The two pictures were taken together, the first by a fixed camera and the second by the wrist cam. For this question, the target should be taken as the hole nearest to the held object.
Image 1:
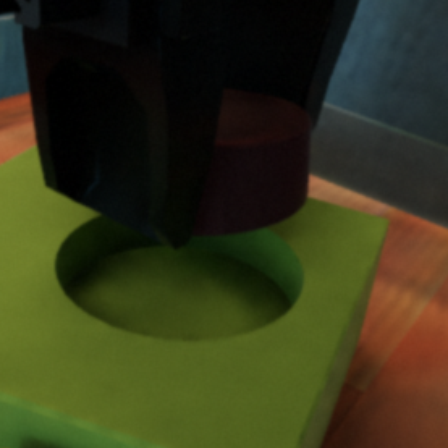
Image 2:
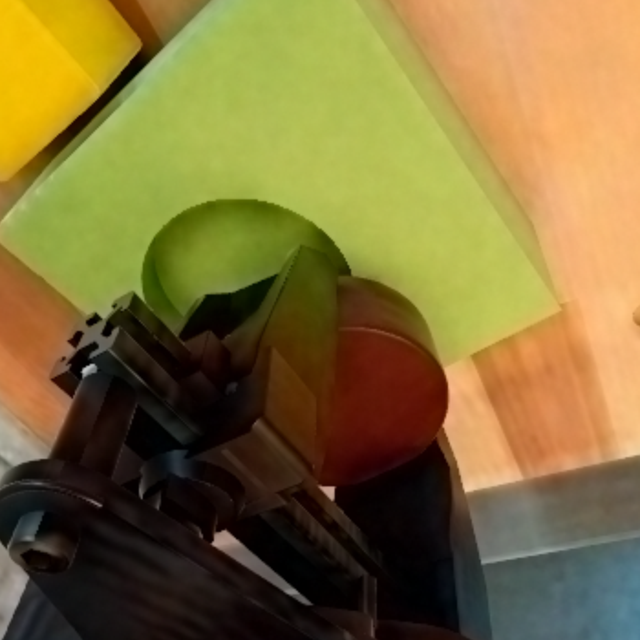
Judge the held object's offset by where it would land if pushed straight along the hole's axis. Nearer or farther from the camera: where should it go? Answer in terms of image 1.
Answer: nearer
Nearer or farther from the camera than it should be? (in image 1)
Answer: farther
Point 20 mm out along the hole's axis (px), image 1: (194, 158)
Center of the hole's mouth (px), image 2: (248, 298)
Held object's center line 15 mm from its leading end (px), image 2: (339, 410)
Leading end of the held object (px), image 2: (331, 360)
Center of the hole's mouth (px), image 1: (184, 262)
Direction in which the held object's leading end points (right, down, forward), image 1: [-0.06, 0.90, 0.43]
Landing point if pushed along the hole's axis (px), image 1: (203, 206)
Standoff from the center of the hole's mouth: 2.8 mm
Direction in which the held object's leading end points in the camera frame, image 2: [-0.05, -0.65, 0.76]
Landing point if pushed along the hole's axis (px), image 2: (332, 351)
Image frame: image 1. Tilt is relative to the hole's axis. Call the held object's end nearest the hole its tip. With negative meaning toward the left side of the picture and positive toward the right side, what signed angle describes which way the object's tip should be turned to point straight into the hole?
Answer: -6°
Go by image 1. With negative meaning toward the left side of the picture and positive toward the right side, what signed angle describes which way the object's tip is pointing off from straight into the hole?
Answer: +6°
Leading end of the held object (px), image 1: (204, 194)
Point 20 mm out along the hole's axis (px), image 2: (231, 365)
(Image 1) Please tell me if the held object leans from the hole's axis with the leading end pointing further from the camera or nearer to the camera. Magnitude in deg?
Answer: Nearer, 6°
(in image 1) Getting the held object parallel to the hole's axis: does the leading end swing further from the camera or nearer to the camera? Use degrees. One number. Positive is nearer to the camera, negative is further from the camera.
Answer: -6
